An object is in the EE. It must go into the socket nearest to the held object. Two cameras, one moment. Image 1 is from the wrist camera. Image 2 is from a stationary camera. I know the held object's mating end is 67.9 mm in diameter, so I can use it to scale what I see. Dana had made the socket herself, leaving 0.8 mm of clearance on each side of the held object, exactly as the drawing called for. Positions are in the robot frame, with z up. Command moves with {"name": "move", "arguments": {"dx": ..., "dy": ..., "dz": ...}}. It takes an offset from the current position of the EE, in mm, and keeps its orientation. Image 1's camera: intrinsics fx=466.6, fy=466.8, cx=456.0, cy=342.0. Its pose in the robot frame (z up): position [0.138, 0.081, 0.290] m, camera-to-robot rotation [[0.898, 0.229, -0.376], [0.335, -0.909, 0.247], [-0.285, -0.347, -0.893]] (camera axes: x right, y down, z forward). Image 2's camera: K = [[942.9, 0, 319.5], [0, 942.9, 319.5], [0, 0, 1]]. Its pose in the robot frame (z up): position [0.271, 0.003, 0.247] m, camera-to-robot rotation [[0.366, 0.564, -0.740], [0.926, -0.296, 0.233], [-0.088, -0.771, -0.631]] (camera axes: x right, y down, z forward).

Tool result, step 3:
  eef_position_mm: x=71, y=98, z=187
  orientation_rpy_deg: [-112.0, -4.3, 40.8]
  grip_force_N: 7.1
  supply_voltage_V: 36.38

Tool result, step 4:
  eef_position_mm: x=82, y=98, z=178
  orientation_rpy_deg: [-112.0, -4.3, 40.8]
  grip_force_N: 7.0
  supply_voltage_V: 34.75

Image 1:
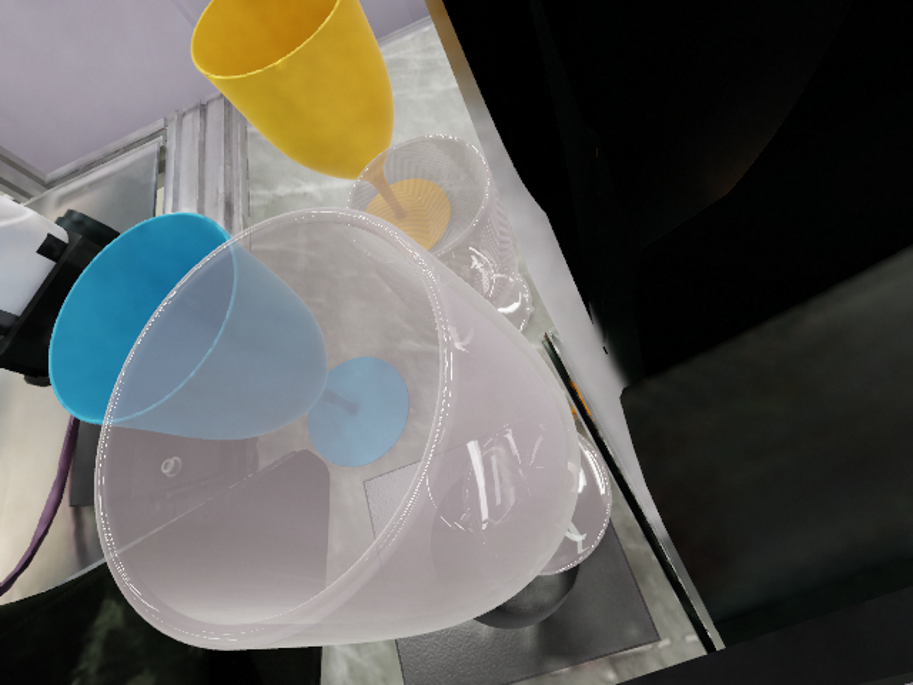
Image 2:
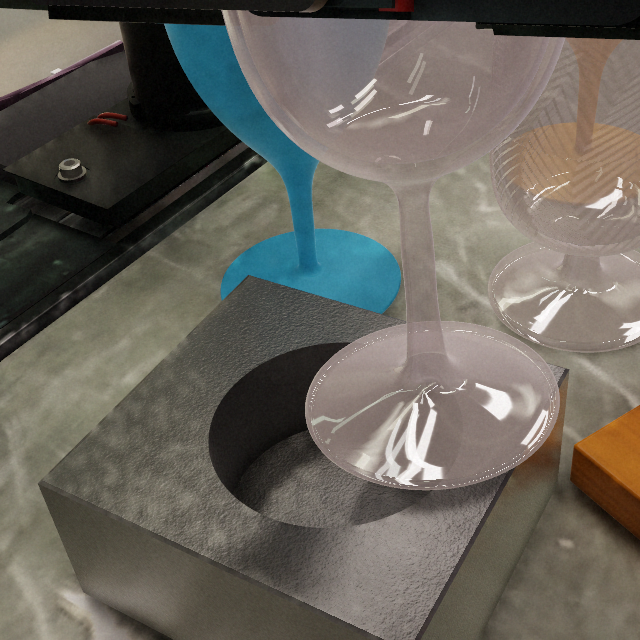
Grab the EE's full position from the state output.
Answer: x=82, y=98, z=178

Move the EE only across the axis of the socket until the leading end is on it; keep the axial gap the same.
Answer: {"name": "move", "arguments": {"dx": -8, "dy": -25, "dz": 0}}

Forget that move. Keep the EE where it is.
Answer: {"name": "move", "arguments": {"dx": 0, "dy": 0, "dz": 0}}

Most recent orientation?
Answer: [-112.0, -4.3, 40.8]
